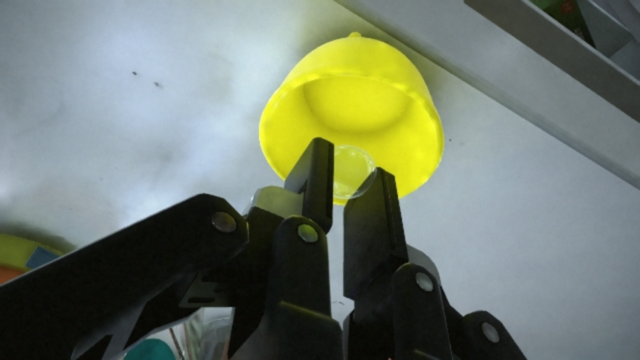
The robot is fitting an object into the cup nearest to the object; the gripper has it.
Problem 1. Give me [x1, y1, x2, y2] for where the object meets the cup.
[220, 10, 500, 290]
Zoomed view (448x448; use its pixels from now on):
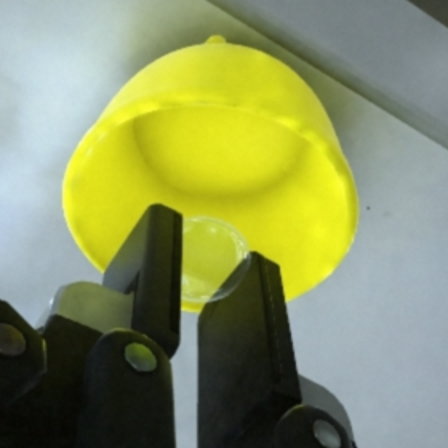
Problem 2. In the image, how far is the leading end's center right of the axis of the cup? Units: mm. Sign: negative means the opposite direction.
0
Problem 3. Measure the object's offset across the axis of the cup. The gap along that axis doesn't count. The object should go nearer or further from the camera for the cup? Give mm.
Nearer, 4 mm.
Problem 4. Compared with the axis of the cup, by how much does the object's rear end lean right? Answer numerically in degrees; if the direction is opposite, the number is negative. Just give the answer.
5
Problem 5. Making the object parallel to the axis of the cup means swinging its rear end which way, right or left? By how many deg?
left, 5°
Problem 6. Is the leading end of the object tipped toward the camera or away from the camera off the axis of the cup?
away
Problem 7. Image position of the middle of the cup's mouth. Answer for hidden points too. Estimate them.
(205, 222)
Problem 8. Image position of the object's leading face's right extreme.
(246, 255)
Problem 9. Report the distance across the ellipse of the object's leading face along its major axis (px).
94 px
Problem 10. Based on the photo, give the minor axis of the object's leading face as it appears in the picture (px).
75 px
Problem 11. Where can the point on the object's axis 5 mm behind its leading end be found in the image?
(200, 267)
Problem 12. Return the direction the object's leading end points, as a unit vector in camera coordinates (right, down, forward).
[0.04, -0.62, 0.79]
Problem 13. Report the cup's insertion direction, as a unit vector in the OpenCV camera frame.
[0.14, -0.73, 0.67]
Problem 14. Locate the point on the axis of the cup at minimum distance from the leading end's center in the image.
(203, 239)
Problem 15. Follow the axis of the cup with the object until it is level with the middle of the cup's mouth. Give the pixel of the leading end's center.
(202, 235)
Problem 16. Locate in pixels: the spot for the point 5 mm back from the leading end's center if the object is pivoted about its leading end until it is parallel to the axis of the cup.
(197, 270)
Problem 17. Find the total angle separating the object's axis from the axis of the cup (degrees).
11°
